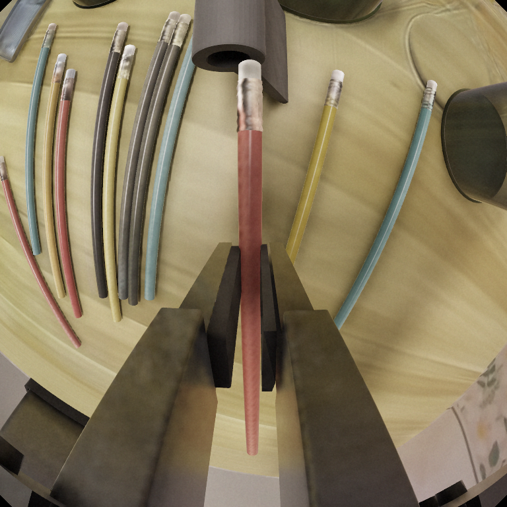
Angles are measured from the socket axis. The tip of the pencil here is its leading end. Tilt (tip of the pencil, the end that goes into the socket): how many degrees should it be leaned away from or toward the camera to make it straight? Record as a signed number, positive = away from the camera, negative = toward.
-3°
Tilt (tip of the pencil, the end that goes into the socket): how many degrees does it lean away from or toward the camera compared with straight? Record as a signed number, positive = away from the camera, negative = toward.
3°
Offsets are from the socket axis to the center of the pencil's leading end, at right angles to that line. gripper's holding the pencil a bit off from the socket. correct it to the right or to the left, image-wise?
to the left
